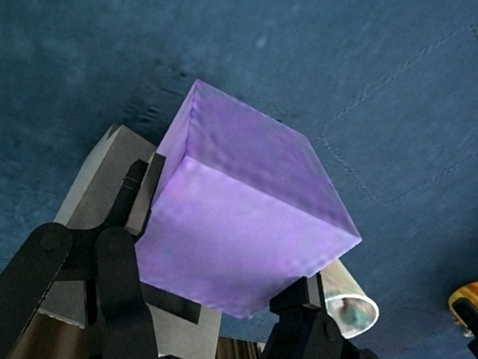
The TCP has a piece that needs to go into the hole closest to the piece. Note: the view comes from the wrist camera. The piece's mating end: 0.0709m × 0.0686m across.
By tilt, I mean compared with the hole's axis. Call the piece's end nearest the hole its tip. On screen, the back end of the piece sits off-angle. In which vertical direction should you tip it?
Down

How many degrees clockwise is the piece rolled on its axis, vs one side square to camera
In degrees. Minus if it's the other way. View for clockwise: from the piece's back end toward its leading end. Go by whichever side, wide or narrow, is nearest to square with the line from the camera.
-27

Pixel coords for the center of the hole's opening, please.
[166, 240]

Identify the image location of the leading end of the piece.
[187, 235]

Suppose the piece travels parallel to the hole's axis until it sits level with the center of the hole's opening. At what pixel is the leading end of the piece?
[165, 240]
